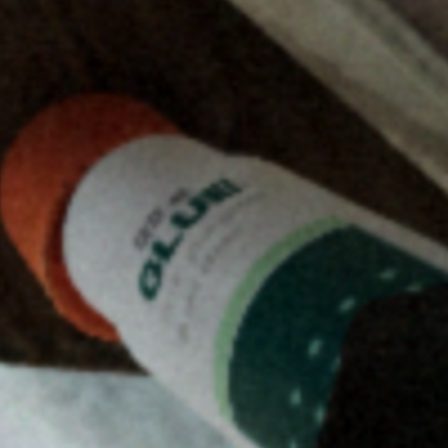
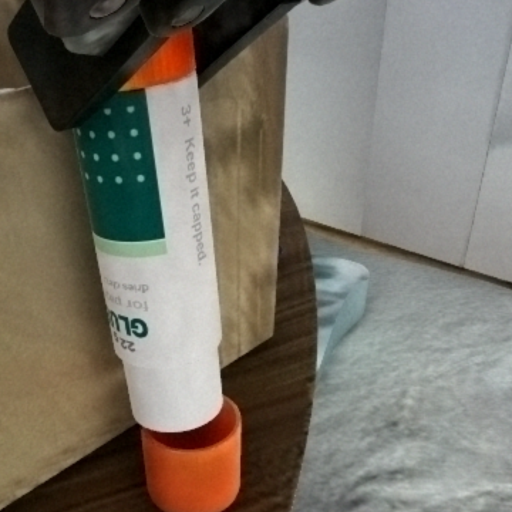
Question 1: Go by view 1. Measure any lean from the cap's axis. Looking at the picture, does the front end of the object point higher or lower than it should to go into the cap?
lower
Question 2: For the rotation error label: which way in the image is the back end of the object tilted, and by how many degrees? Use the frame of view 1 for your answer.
Right, 5°
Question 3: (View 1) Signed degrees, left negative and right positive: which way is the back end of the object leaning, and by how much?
+5°
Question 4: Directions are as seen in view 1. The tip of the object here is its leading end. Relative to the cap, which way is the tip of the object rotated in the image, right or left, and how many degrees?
Left, 5 degrees
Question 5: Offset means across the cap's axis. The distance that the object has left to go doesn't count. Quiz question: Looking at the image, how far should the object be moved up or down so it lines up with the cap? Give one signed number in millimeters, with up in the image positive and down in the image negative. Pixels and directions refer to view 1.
-3.2 mm
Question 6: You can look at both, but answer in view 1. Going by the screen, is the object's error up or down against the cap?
The error is up on the screen.
